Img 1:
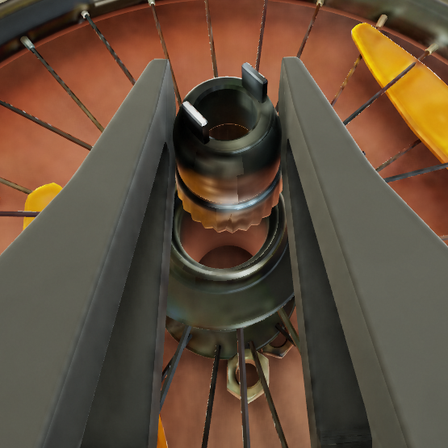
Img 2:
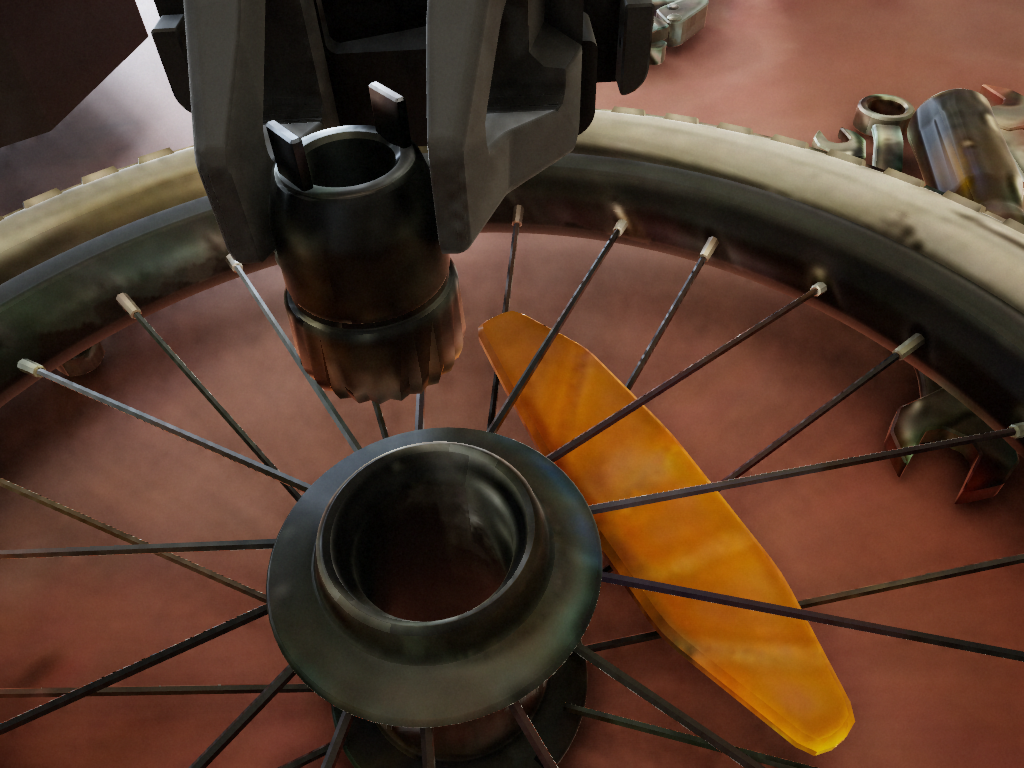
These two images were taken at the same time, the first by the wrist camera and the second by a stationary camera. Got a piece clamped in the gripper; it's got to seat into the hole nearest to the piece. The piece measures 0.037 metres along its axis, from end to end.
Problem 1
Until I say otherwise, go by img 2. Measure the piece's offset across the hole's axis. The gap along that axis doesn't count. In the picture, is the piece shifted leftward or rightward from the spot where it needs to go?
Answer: It's shifted leftward.
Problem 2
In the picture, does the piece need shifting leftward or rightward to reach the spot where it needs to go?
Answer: It needs shifting rightward.
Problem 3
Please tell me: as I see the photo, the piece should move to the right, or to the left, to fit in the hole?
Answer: To the right
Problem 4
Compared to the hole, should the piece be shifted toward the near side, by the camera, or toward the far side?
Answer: Toward the near side, 8.9 mm.
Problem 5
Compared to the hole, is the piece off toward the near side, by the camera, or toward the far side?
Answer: Toward the far side, 8.9 mm.
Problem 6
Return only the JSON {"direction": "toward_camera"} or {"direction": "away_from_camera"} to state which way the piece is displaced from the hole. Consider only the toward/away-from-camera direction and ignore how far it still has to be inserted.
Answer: {"direction": "away_from_camera"}
